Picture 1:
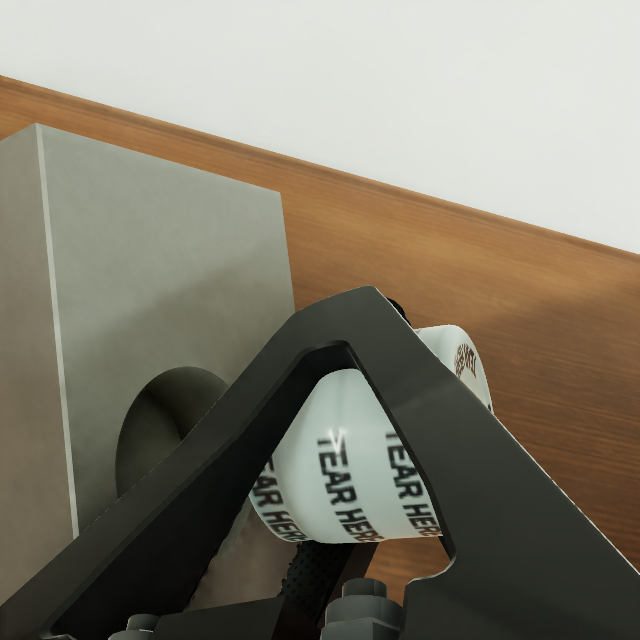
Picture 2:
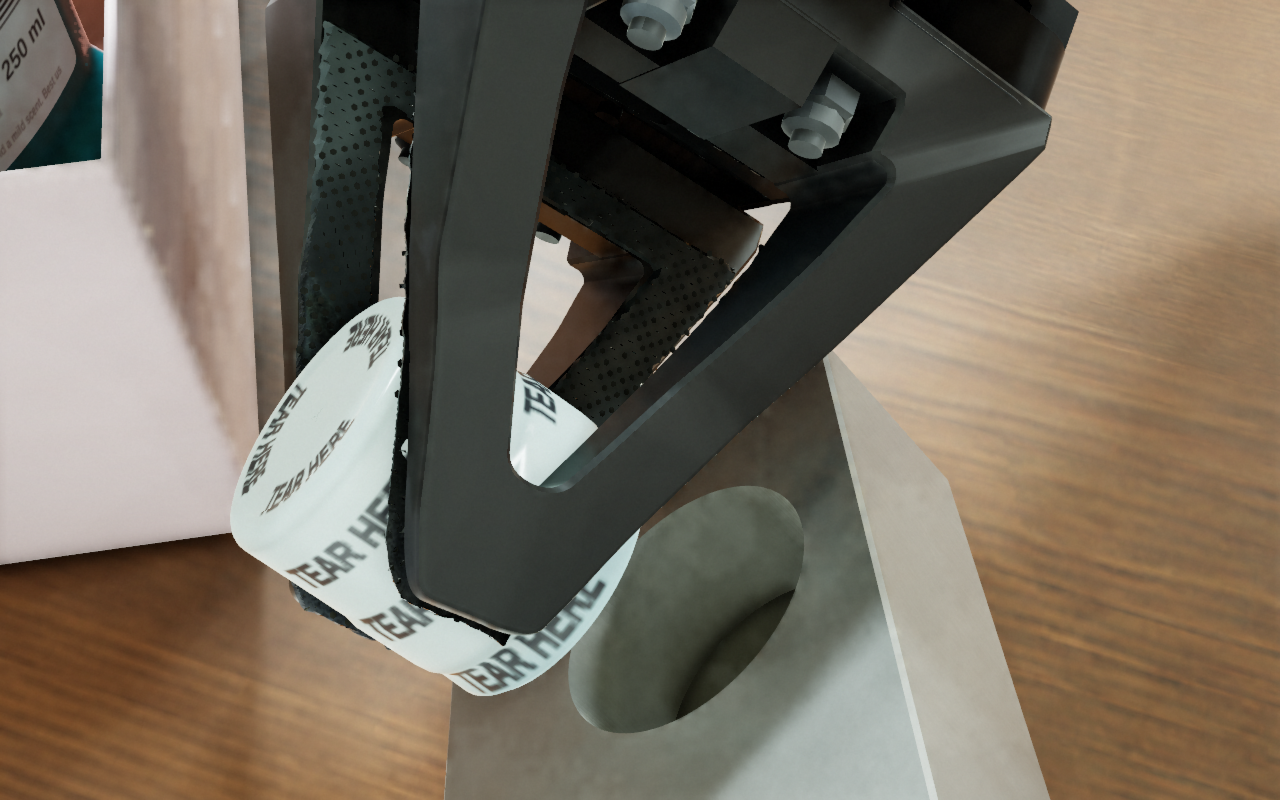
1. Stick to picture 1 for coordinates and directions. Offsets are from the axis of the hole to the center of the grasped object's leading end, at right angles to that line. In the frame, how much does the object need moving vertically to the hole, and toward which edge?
2.5 mm, toward the bottom edge
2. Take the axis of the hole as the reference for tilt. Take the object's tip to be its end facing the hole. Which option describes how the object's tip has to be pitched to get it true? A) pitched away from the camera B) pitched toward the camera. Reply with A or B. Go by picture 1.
A
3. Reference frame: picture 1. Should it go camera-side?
Yes.
